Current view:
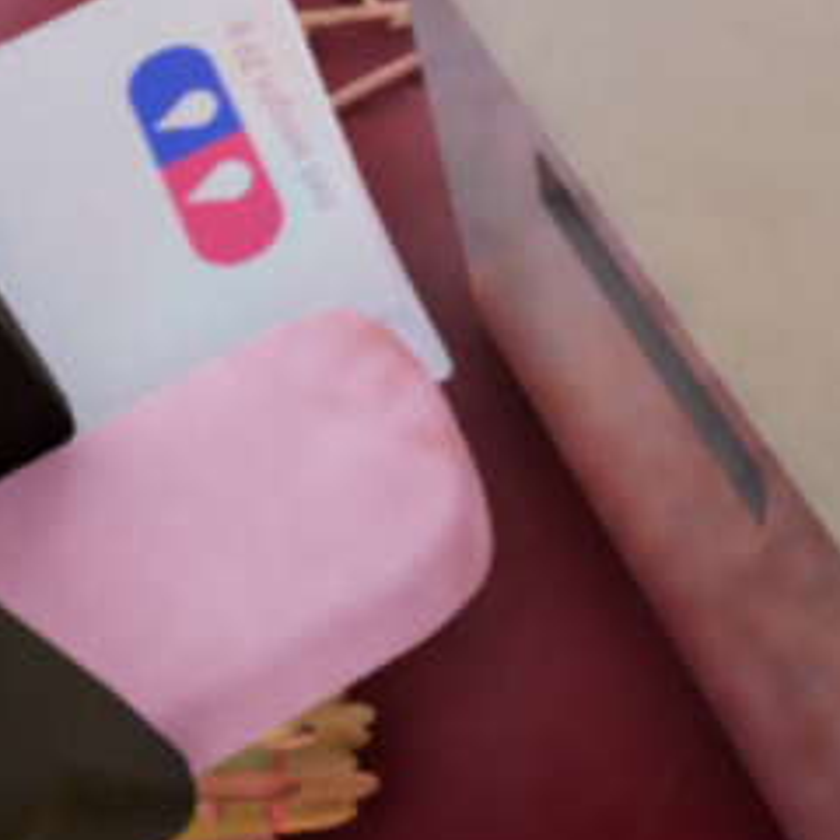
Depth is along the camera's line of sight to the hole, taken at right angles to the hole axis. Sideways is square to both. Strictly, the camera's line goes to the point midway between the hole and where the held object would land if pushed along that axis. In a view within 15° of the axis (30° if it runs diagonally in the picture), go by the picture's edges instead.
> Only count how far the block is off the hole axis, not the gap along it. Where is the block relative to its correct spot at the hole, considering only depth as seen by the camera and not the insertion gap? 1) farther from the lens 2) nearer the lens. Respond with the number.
1
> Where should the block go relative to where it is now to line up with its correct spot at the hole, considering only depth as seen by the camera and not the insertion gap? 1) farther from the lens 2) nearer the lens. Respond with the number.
2
